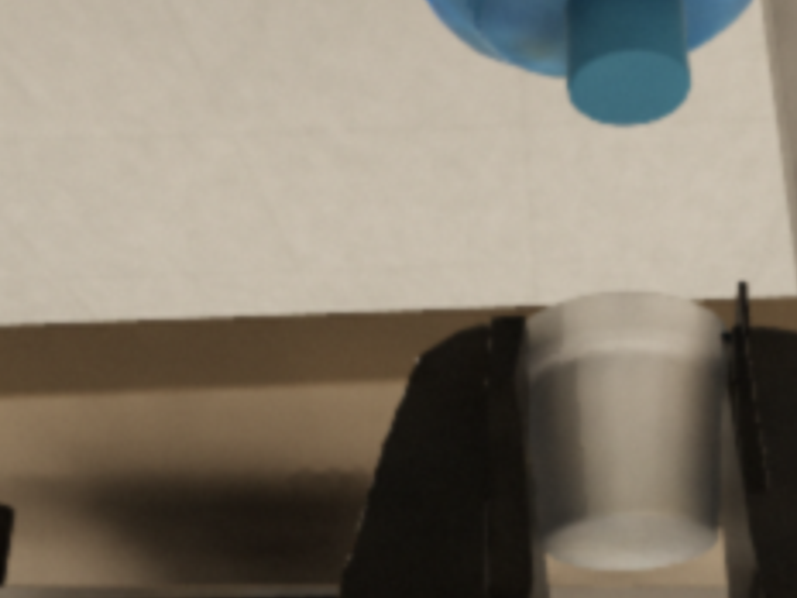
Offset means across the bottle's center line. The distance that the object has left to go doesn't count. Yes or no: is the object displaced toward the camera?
No

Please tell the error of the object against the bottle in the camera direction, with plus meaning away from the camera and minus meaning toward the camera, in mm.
+1.5 mm

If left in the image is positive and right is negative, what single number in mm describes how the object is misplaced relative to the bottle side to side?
+3.1 mm

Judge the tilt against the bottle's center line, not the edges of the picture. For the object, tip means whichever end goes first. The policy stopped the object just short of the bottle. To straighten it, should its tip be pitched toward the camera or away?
Its tip should be pitched toward the camera.

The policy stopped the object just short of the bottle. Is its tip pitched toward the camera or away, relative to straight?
Its tip is pitched away from the camera.
